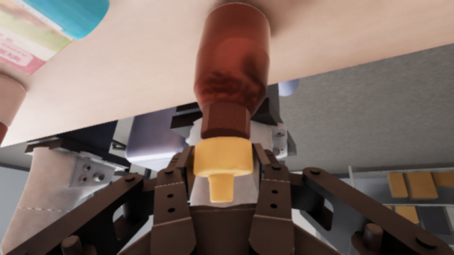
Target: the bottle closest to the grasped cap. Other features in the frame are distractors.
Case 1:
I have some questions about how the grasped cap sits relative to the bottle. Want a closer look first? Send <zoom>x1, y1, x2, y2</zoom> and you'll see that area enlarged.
<zoom>170, 110, 280, 220</zoom>
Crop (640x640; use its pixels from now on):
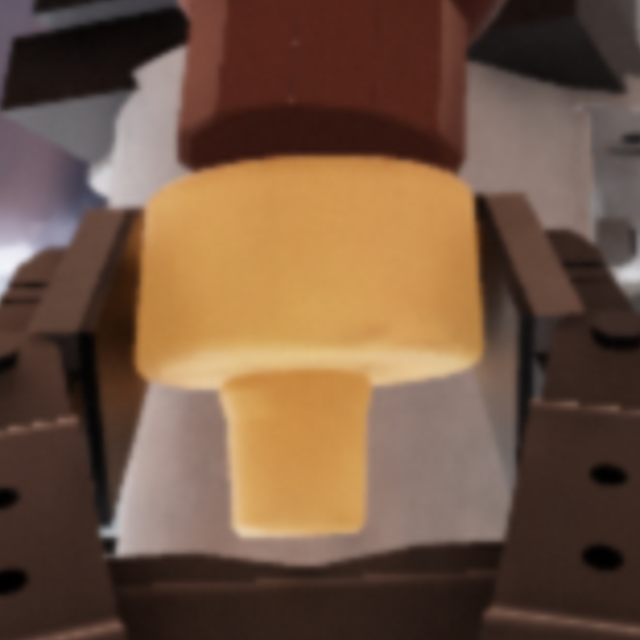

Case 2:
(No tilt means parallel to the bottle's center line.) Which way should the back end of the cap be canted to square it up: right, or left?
It should be canted left.

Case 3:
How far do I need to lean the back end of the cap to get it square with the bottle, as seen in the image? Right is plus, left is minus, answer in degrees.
-6°

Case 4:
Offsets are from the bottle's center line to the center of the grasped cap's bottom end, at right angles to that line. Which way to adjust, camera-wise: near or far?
Near.

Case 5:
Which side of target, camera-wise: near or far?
Far.

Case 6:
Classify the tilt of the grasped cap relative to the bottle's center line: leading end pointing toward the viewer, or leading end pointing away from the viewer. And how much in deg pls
Toward, 5 degrees

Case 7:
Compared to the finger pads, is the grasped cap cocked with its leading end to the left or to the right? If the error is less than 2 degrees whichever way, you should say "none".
none
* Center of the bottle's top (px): (317, 161)
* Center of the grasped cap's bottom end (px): (309, 197)
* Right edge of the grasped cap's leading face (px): (470, 192)
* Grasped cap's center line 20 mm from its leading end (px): (315, 361)
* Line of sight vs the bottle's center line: 69 degrees
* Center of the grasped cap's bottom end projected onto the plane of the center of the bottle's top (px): (311, 171)
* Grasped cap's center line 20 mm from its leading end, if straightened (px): (298, 358)
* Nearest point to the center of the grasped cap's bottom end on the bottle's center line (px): (315, 188)
